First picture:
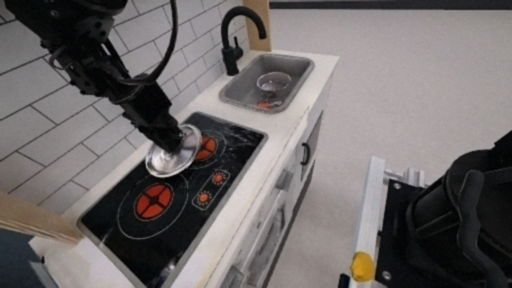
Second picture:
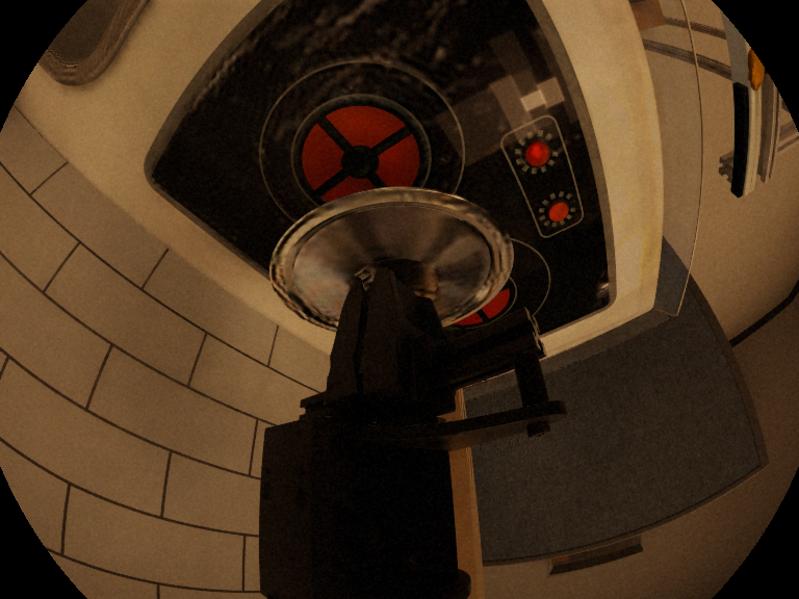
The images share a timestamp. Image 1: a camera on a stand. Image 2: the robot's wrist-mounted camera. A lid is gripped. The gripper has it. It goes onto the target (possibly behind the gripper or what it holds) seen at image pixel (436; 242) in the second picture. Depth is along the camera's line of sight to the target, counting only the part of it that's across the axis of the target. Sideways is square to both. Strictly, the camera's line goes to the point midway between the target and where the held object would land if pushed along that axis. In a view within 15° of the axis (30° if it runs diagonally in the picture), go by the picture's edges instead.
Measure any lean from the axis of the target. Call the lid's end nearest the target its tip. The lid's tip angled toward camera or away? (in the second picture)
toward
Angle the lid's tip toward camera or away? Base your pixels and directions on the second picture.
away
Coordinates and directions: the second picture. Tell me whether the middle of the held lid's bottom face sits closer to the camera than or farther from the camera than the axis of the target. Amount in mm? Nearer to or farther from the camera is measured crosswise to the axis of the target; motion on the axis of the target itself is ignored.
closer, 11.0 mm
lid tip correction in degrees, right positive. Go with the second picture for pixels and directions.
2
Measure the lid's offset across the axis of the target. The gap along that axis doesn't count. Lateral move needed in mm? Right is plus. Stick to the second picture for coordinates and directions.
21.7 mm
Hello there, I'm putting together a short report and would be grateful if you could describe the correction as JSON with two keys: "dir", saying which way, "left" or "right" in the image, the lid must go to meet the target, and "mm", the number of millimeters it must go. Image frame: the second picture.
{"dir": "right", "mm": 21.7}
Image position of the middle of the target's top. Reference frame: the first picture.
(181, 173)
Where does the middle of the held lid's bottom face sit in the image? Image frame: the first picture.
(174, 149)
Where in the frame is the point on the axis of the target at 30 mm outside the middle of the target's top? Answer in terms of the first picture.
(173, 163)
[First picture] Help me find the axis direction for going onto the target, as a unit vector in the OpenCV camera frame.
[0.13, 0.64, 0.76]
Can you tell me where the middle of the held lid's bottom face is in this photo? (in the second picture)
(393, 280)
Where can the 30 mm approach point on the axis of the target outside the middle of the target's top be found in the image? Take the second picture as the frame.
(444, 283)
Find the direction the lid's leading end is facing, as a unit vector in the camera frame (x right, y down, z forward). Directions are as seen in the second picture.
[-0.09, -0.85, 0.52]
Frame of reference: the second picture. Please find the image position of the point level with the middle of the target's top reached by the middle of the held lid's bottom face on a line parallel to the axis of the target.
(392, 230)
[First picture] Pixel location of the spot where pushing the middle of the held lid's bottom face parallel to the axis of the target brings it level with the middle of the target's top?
(183, 161)
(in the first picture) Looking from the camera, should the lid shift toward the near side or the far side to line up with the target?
Near side
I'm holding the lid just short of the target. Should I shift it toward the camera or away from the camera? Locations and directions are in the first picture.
I should shift it toward the camera.
